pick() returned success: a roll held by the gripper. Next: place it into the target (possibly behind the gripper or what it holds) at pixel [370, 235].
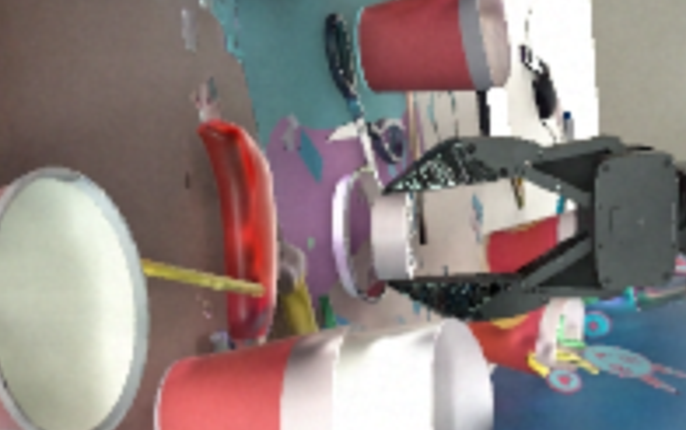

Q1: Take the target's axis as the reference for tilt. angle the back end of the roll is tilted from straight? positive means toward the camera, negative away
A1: -11.0°
